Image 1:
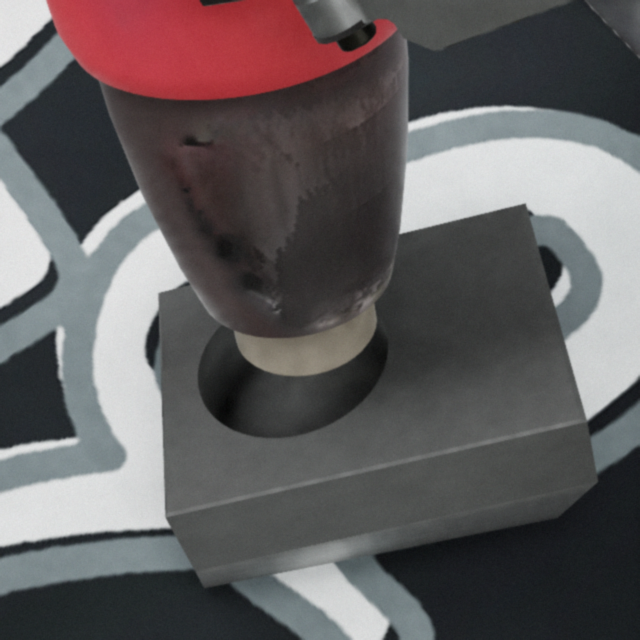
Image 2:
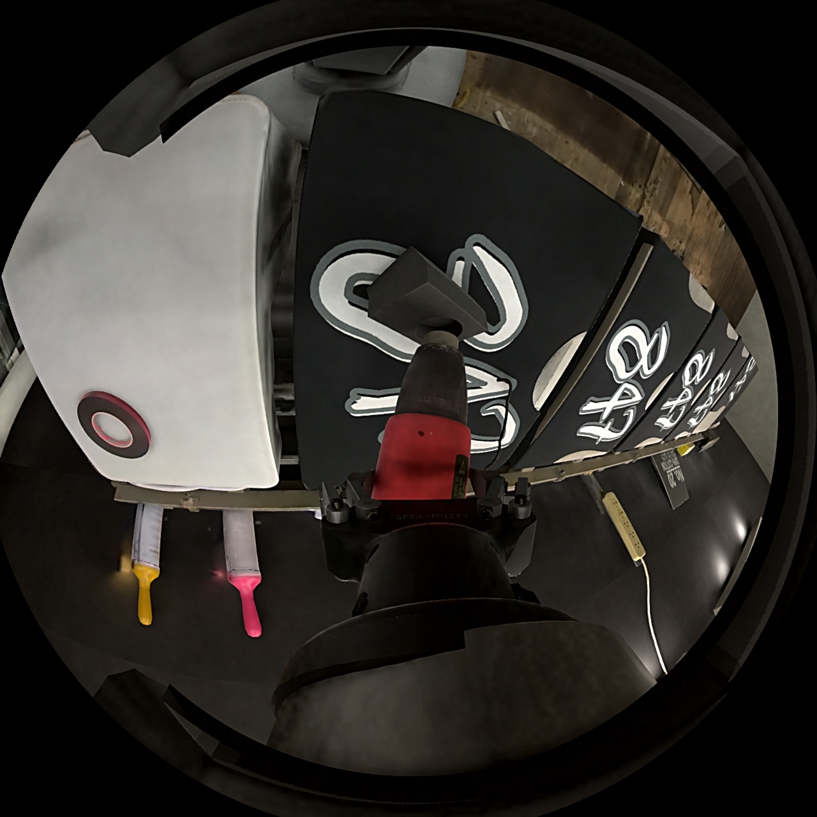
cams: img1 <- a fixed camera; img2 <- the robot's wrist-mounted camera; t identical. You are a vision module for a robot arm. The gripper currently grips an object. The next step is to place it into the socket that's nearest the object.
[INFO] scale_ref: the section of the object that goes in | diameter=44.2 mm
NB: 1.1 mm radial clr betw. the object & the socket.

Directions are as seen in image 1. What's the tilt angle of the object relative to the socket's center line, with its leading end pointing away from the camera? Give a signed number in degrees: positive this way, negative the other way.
-6.1
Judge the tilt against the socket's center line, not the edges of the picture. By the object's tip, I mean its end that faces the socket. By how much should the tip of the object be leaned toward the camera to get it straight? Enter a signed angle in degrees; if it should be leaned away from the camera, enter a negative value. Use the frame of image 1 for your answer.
-6.1°
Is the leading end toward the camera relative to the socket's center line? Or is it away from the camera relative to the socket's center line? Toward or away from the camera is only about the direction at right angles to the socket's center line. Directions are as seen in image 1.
toward
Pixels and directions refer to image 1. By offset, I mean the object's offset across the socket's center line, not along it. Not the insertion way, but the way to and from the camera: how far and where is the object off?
8.3 mm too close to the camera
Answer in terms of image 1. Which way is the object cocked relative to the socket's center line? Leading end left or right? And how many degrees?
left, 7.4 deg
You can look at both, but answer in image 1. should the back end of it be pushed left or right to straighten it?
left
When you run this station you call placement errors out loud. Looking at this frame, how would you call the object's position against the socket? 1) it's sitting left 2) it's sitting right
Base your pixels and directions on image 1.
2
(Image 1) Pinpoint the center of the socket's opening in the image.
[291, 358]
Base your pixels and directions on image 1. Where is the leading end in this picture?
[306, 330]
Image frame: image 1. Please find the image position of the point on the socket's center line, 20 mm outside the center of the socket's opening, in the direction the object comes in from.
[269, 303]
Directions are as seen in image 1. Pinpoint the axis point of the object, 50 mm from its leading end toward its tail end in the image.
[270, 145]
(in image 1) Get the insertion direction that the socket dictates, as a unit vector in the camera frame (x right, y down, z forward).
[0.24, 0.65, 0.72]
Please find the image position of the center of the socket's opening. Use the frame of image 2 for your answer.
[439, 330]
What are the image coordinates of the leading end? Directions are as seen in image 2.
[441, 339]
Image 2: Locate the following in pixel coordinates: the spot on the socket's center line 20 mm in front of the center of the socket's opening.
[440, 348]
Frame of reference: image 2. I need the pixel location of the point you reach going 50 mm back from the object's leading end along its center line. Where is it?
[434, 389]
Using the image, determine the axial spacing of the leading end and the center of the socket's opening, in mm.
15.9 mm
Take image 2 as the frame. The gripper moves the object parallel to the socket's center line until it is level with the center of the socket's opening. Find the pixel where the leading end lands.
[440, 324]
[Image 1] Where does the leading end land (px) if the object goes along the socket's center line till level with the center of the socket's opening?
[323, 374]
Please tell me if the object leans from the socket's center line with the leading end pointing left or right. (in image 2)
right
